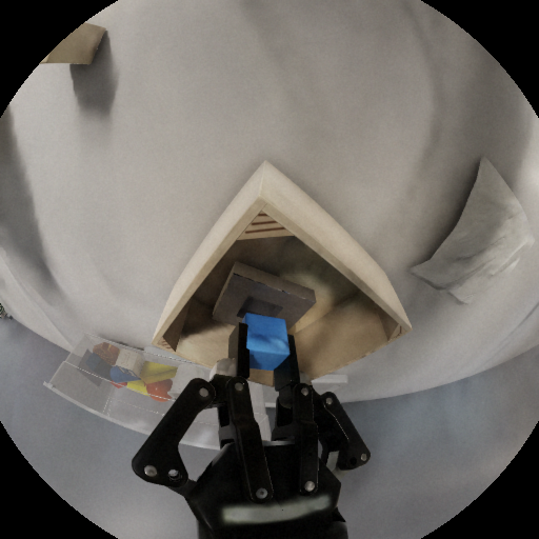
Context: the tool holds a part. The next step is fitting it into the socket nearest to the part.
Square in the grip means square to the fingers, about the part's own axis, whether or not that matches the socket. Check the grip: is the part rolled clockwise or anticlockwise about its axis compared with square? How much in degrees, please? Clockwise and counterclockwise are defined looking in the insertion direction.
6 degrees anticlockwise

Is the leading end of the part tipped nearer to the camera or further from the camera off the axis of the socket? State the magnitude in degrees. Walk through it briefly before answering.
Leading end at (260, 326)
20 mm back along its center line: (261, 349)
If it were straight, that would be at (259, 349)
The difference has a component of 0.2 px nearer to the camera
At about 0.68 px/mm, that's 0.2 / 0.68 = 0.3 mm
Its tail end leans asin(0.3 / 20) = 1° that way, so its leading end points further from the camera
Answer: 1 degree further

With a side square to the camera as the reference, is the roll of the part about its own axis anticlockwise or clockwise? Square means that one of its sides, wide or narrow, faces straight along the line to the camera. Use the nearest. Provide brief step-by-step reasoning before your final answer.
Across its leading end, its midline runs from (240, 322) to (278, 329)
Square to the camera, that would run from (240, 326) to (280, 325)
So it's rolled about 20° clockwise
Answer: clockwise

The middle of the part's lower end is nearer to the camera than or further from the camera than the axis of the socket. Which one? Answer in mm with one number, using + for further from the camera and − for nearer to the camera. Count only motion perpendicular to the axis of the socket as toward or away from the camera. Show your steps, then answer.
Leading end at (260, 326), socket at (259, 311)
Gap along the axis ≈ 17.6 mm
Pushed straight in, it lands at (261, 308)
Its miss has a component of 4.0 px nearer to the camera
Scale that way ≈ 0.78 px/mm
Offset = 4.0 / 0.78 = 5.1 mm
Answer: -5.1

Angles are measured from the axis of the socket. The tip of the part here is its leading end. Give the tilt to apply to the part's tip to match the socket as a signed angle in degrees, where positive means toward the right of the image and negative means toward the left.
+4°

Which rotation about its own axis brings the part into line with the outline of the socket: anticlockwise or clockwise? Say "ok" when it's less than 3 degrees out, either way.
clockwise
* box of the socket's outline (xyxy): [235, 295, 283, 325]
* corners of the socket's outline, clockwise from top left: (248, 295), (283, 307), (268, 325), (235, 315)
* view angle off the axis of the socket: 52 degrees
